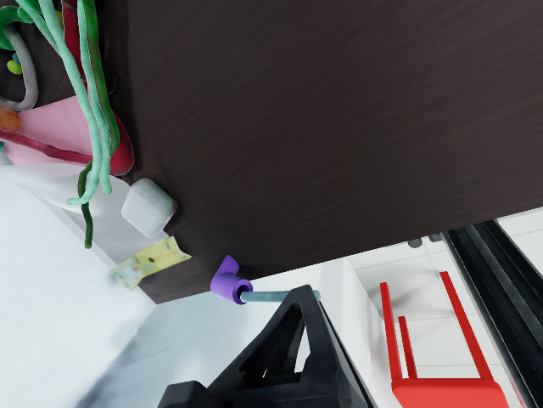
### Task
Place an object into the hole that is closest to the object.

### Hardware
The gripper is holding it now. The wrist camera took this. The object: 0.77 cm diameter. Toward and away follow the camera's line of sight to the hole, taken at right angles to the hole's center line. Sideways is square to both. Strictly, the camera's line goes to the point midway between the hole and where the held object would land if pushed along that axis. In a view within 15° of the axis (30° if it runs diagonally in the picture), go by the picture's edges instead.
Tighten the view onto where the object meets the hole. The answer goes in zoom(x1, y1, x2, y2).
zoom(200, 240, 300, 340)
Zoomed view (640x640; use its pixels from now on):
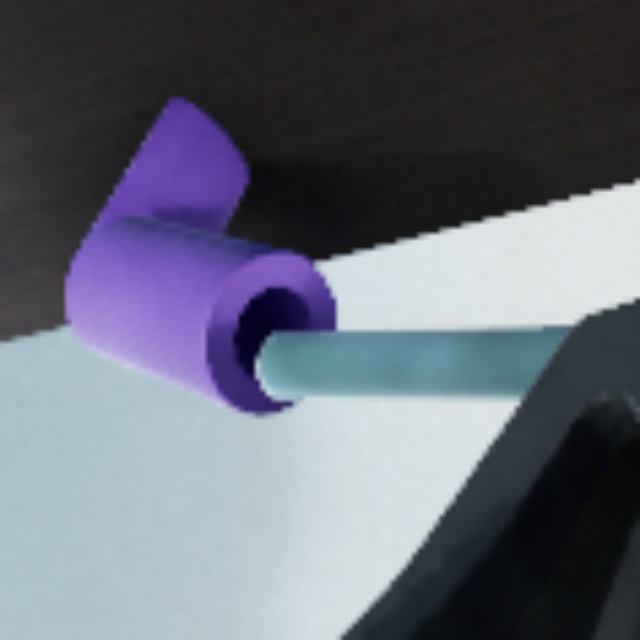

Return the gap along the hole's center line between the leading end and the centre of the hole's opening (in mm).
5 mm

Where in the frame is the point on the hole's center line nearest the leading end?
(294, 340)

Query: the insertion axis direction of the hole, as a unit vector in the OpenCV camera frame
[-0.62, 0.10, 0.78]

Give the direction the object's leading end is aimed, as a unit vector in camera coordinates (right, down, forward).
[-0.74, 0.24, 0.63]

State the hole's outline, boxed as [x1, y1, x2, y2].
[234, 285, 312, 382]

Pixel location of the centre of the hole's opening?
(273, 333)

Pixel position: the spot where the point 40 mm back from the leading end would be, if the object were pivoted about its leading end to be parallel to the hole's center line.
(486, 437)

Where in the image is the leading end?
(280, 365)

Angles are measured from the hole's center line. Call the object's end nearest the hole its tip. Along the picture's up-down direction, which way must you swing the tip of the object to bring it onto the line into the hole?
Upward

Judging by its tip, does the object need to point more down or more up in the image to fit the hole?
up

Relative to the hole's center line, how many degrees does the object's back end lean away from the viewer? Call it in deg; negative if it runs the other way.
6

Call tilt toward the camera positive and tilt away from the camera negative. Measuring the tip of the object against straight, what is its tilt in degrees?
+6°

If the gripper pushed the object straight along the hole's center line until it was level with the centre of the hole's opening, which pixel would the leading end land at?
(260, 357)
